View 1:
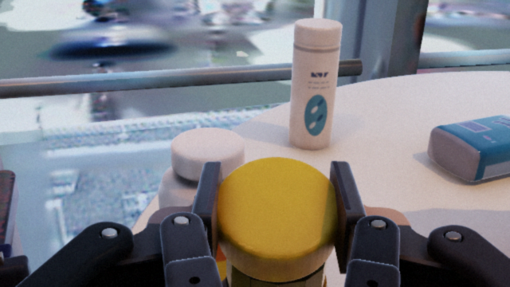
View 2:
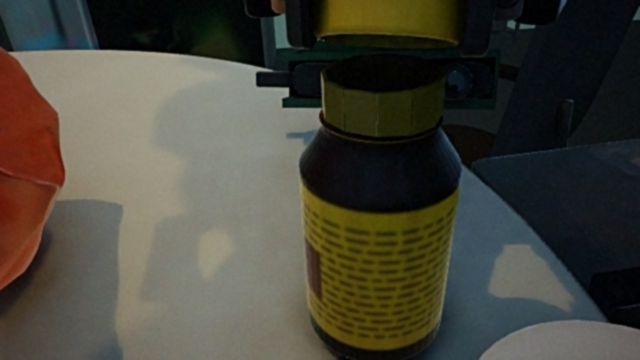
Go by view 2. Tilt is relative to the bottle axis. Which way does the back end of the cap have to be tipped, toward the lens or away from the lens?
Toward the lens
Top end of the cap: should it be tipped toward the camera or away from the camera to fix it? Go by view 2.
toward
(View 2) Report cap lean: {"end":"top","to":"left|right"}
{"end":"top","to":"right"}
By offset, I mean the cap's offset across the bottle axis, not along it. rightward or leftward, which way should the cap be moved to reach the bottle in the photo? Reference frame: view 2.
leftward
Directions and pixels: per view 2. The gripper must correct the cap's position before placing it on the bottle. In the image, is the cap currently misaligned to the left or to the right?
To the right
